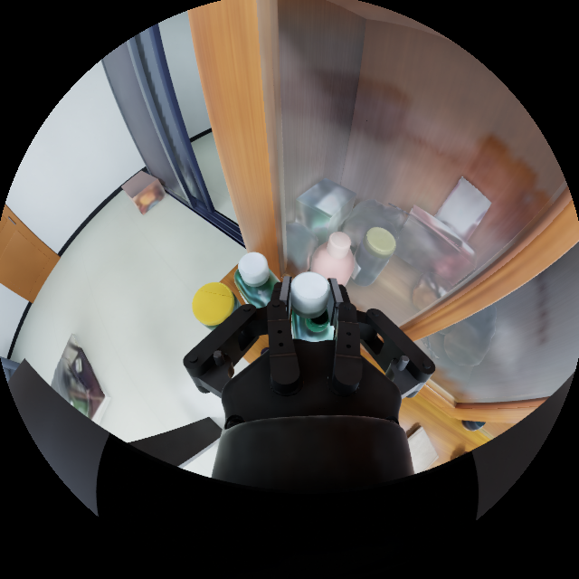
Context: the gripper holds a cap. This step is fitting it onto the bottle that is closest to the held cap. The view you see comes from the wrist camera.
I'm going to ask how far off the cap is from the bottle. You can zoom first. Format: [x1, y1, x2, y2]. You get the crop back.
[260, 270, 360, 370]
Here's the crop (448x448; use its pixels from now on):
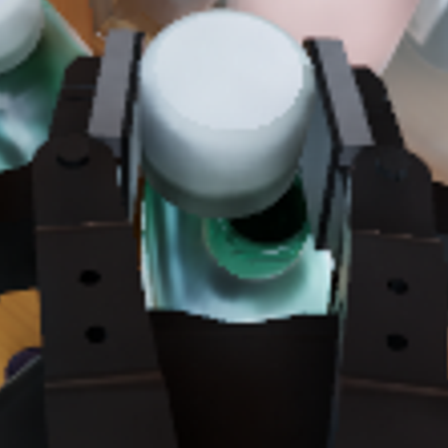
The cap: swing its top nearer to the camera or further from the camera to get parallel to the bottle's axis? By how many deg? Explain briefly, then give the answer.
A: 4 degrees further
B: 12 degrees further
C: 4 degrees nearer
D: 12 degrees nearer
If it were straight, the cap would be seen about 22° from end-on
It's seen about 34° from end-on
Its top leans 34 - 22 = 12° further from the camera, so its lower end points nearer to the camera
Answer: D
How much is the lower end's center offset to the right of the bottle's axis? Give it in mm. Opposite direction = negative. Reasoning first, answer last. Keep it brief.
Lower end at (219, 147), bottle at (266, 201)
Gap along the axis ≈ 16.5 mm
Pushed straight on, it lands at (213, 176)
Its miss has a component of 58.6 px to the left
Scale that way ≈ 4.85 px/mm
Offset = 58.6 / 4.85 = 12.1 mm
Answer: -12.1
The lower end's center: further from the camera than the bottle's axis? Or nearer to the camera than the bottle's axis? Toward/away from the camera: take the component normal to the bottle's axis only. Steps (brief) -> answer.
Lower end at (219, 147), bottle at (266, 201)
Gap along the axis ≈ 16.5 mm
Pushed straight on, it lands at (213, 176)
Its miss has a component of 8.8 px further from the camera
Scale that way ≈ 4.58 px/mm
Offset = 8.8 / 4.58 = 1.9 mm
Answer: further
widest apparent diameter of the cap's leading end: 163 px
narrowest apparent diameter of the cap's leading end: 135 px
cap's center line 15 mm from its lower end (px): (225, 100)
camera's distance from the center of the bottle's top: 18.9 cm
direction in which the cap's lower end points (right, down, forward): [0.00, 0.60, 0.80]
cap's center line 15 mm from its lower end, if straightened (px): (225, 117)
